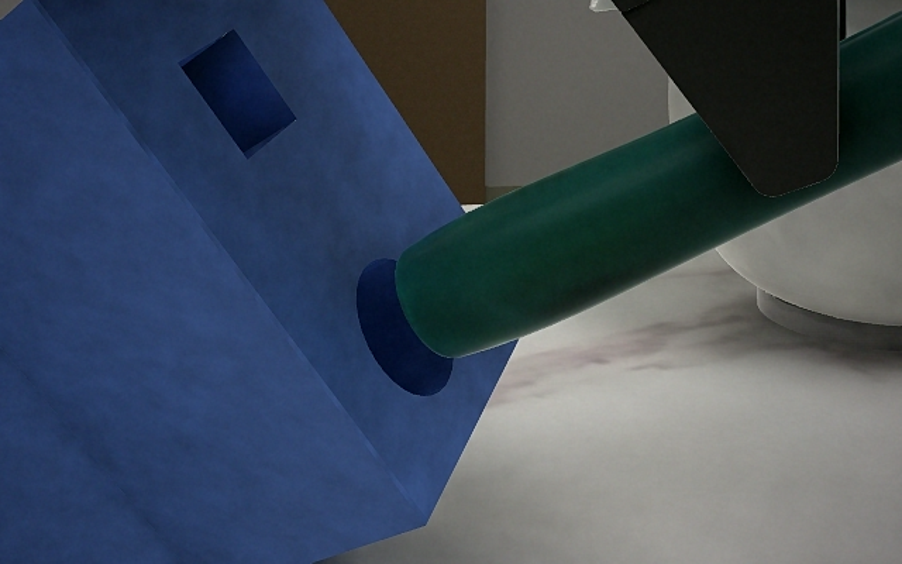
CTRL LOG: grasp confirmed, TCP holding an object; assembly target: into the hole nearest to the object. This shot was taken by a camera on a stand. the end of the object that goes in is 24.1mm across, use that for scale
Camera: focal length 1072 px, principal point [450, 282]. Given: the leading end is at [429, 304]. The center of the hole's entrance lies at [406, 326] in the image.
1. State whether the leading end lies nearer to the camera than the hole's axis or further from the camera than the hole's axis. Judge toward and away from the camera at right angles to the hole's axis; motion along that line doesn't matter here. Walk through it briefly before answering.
Leading end at [429, 304], hole at [406, 326]
Gap along the axis ≈ 8.0 mm
Pushed straight in, it lands at [396, 319]
Its miss has a component of 6.7 px nearer to the camera
Scale that way ≈ 3.03 px/mm
Offset = 6.7 / 3.03 = 2.2 mm
Answer: Nearer
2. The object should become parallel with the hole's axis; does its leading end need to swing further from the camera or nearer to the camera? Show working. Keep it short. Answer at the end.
Leading end at [429, 304]
50 mm back along its center line: [675, 186]
If it were straight, that would be at [671, 191]
The difference has a component of 5.5 px further from the camera
At about 2.04 px/mm, that's 5.5 / 2.04 = 2.7 mm
Its tail end leans asin(2.7 / 50) = 3° that way, so its leading end points nearer to the camera
Answer: Further
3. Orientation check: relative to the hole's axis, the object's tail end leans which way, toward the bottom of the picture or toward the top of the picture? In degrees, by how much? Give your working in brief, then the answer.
Leading end at [429, 304]
50 mm back along its center line: [675, 186]
If it were straight, that would be at [671, 191]
The difference has a component of 3.0 px toward the top of the picture
At about 6.3 px/mm, that's 3.0 / 6.3 = 0.5 mm
Its tail end leans asin(0.5 / 50) = 1° that way, so its leading end points toward the bottom of the picture
Answer: 1 deg up
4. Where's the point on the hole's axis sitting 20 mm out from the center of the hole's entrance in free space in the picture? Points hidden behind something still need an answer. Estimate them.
[491, 287]
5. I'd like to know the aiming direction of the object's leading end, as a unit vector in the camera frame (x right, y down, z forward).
[-0.79, 0.39, 0.47]
